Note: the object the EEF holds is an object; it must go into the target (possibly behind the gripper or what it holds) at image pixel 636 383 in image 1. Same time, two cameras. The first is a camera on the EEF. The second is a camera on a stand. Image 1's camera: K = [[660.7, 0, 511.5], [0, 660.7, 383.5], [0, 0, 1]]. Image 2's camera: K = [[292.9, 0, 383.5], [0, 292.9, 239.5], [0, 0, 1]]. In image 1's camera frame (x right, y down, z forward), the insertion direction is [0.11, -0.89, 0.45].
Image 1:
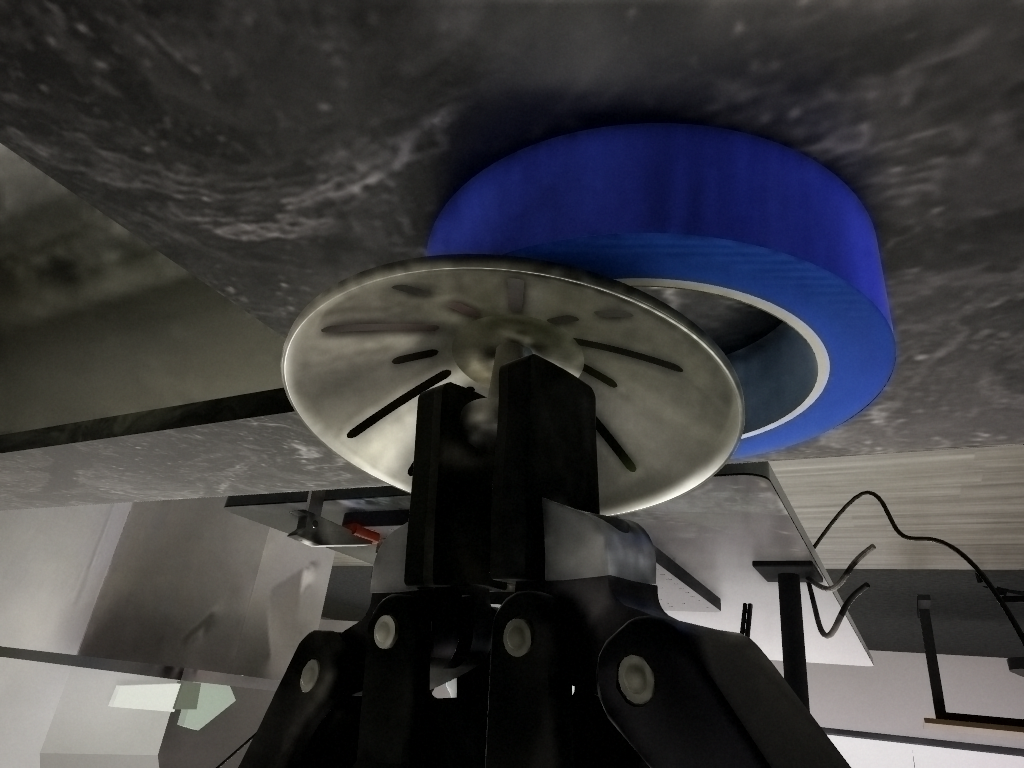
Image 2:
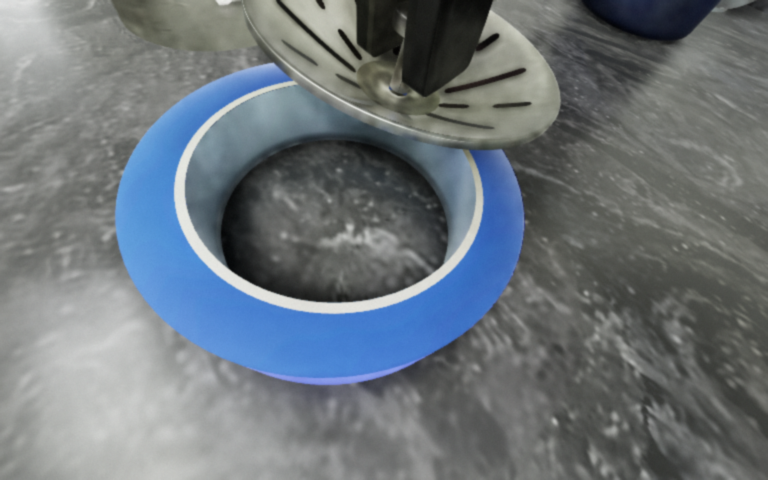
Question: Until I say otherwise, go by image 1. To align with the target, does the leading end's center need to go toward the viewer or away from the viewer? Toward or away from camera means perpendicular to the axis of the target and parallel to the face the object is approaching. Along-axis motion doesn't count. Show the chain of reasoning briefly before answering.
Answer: Image 1: leading end at (519, 351), target at (636, 383)
Image 2: leading end at (398, 91), target at (340, 167)
Let g be the gap along the axis, d the offset away from image 1's camera, and s the offset to the right in image 1
s ≈ -25.7 mm
In image 1 it looks -5.7 mm out along the axis: 0.89 g + 0.46 d + 0.04 s = -5.7
In image 2 it looks 17.6 mm across the axis (right is positive): -0.99 d + 0.11 s = 17.6
Solving: g = 5.4 mm, d = -20.6 mm
Answer: Away
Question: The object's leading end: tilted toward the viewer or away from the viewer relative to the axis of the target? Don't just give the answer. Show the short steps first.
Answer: If it were straight, the object would be seen about 60° from end-on
It's seen about 53° from end-on
Its rear end leans 60 - 53 = 7° toward the viewer, so its leading end points away from the viewer
Answer: Away
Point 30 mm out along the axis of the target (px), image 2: (341, 53)
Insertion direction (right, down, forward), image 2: [-0.13, 0.50, 0.86]
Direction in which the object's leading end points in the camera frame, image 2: [-0.26, 0.51, 0.82]
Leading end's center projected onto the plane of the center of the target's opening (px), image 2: (395, 107)
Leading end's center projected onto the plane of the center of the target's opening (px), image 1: (521, 329)
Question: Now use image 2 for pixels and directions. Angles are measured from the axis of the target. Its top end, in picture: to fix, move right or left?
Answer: left
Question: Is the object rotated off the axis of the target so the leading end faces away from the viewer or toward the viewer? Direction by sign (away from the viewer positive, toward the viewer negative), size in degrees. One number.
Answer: -2
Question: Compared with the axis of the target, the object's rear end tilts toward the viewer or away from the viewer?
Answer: Away
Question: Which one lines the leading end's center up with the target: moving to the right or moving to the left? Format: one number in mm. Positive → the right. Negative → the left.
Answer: -14.0
